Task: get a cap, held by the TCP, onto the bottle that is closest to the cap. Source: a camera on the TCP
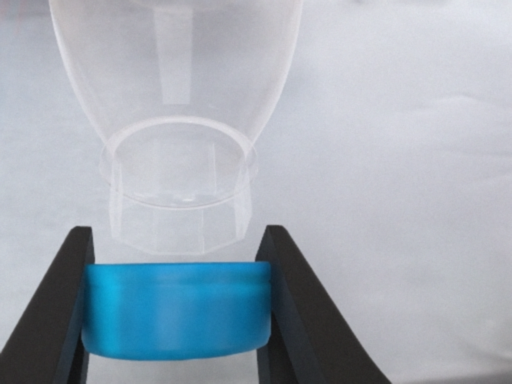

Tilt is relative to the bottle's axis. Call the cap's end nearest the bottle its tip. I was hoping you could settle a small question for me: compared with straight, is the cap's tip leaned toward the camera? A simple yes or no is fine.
Yes
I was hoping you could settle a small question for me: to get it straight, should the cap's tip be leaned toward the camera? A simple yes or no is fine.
No
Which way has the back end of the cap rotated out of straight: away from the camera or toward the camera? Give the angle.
Away from the camera, 24°
